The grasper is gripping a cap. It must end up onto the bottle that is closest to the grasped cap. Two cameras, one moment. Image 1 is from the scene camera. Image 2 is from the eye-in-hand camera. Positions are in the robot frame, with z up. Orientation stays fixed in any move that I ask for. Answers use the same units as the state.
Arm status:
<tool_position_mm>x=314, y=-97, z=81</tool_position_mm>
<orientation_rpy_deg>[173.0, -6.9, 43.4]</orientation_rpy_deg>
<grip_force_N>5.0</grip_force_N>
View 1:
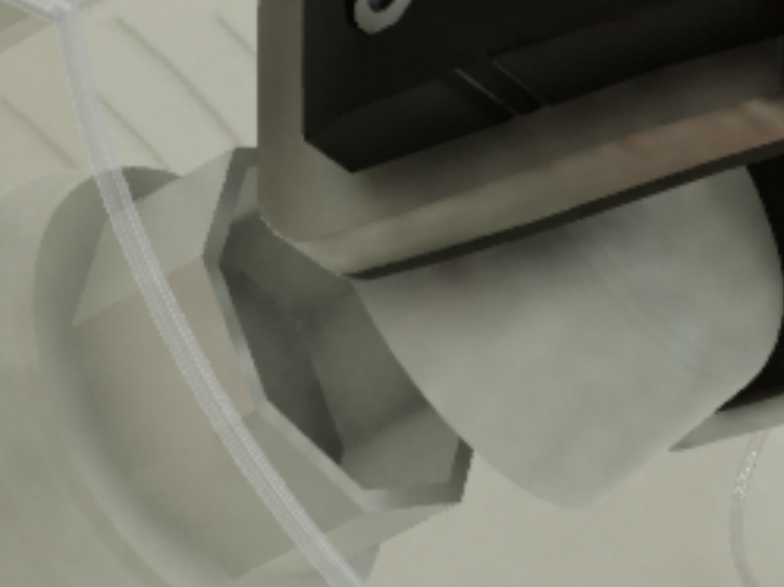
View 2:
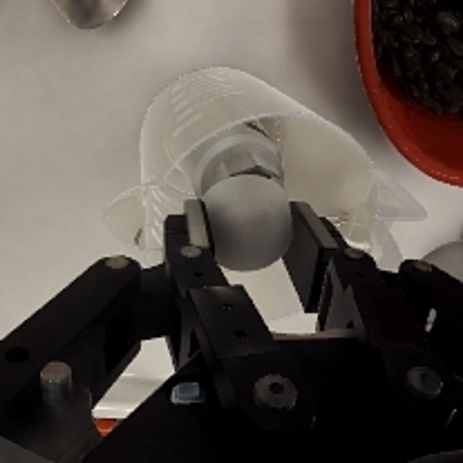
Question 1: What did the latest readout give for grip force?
5.0 N

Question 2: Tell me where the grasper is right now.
x=314, y=-97, z=81

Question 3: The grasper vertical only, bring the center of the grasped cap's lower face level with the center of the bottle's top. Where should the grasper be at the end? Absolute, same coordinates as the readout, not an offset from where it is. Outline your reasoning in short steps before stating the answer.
Now at x=314, y=-97, z=81
Move by x=0, y=0, z=-6
x: 314 + 0 = 314
y: -97 + 0 = -97
z: 81 - 6 = 75
Answer: x=314, y=-97, z=75

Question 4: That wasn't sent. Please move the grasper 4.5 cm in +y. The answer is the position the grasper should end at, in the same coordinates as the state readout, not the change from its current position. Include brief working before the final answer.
Now at x=314, y=-97, z=81
Move by x=0, y=45, z=0
x: 314 + 0 = 314
y: -97 + 45 = -52
z: 81 + 0 = 81
Answer: x=314, y=-52, z=81
